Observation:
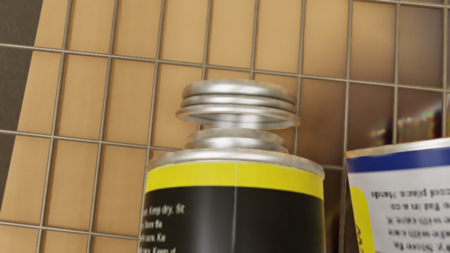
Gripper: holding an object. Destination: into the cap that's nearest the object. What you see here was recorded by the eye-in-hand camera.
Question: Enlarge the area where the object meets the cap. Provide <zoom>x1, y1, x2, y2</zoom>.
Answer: <zoom>110, 13, 350, 253</zoom>
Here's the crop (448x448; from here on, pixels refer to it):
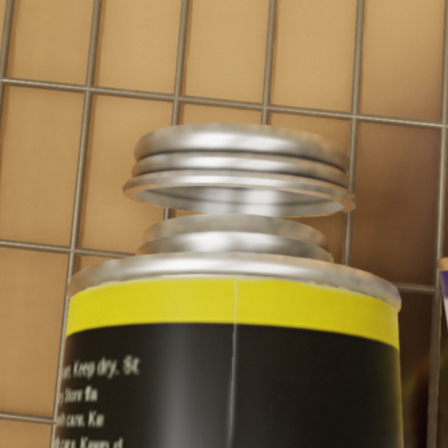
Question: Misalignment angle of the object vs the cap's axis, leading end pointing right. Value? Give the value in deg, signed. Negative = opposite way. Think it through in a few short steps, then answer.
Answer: Leading end at (234,243)
30 mm back along its center line: (229,385)
If it were straight, that would be at (226,385)
The difference has a component of 3.3 px right
At about 4.85 px/mm, that's 3.3 / 4.85 = 0.7 mm
Its back end leans asin(0.7 / 30) = 1° that way, so its leading end points left
=> -1
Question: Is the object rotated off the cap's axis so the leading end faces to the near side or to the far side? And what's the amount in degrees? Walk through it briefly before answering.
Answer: If it were straight, the object would be seen about 86° from end-on
It's seen about 74° from end-on
Its back end leans 86 - 74 = 12° to the near side, so its leading end points to the far side
=> Far side, 12°
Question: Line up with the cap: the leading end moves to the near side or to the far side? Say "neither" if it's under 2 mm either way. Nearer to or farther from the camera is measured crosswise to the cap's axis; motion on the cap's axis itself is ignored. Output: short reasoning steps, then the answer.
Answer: Leading end at (234,243), cap at (238,203)
Gap along the axis ≈ 8.1 mm
Pushed straight in, it lands at (236,206)
Its miss has a component of 3.0 px to the far side
Scale that way ≈ 0.63 px/mm
Offset = 3.0 / 0.63 = 4.8 mm
=> Near side
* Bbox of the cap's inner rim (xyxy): [135, 185, 343, 216]
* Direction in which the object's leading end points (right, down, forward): [0.04, -0.94, 0.33]
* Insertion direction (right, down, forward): [0.06, -0.99, 0.12]
